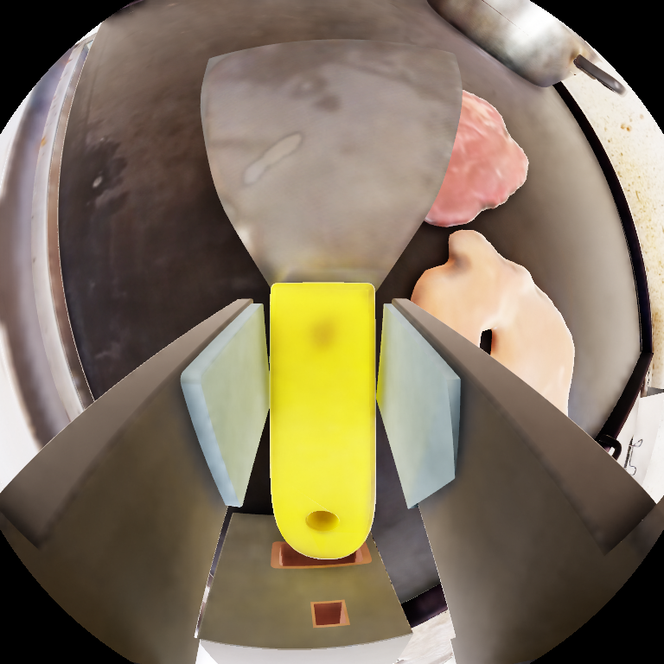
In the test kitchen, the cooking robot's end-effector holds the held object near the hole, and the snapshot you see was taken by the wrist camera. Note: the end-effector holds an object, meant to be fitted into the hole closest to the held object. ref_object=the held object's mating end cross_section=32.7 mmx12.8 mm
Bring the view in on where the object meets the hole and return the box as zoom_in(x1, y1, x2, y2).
zoom_in(170, 314, 520, 664)
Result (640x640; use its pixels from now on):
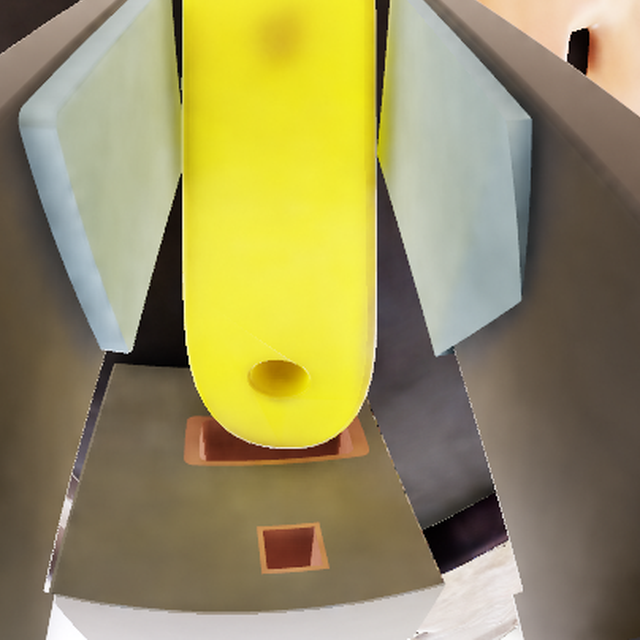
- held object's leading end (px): (283, 429)
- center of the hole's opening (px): (275, 438)
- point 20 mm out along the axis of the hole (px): (275, 378)
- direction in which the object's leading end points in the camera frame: [-0.01, 0.99, 0.13]
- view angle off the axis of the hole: 41.5 deg
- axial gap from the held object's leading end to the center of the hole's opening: 4.4 mm
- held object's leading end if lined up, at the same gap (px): (275, 427)
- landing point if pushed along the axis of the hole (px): (282, 441)
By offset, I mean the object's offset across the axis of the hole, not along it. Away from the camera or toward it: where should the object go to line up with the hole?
Away from it
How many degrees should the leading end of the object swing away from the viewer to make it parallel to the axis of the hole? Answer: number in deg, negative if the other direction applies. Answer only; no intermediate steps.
-6.8
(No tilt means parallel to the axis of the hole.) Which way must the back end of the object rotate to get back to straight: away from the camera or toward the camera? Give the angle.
Away from the camera, 6.8°
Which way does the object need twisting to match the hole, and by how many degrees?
Counterclockwise, 10.4°
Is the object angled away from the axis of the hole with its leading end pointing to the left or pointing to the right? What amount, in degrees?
right, 1.0 deg
